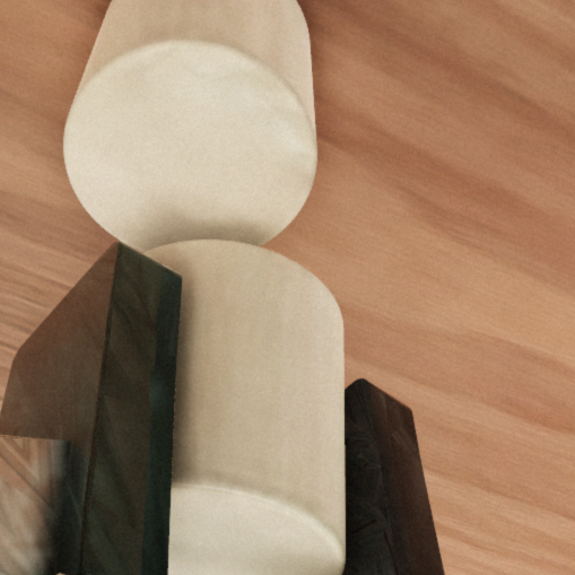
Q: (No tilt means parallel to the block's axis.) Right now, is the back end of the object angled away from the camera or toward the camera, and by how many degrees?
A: Away from the camera, 8 degrees
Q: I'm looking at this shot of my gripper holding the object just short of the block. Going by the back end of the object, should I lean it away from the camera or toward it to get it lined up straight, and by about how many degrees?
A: Toward the camera, 8°
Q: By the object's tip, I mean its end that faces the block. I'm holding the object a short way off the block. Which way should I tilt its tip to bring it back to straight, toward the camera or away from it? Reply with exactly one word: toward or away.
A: away
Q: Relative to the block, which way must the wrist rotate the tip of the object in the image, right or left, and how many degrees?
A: Left, 2 degrees
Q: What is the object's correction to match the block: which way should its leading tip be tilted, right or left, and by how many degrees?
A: Left, 2 degrees
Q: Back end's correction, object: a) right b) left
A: a
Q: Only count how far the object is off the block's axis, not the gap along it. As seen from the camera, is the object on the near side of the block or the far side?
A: far
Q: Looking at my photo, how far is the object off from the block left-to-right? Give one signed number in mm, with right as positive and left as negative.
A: +5.1 mm
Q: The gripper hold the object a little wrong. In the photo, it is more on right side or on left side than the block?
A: Right side
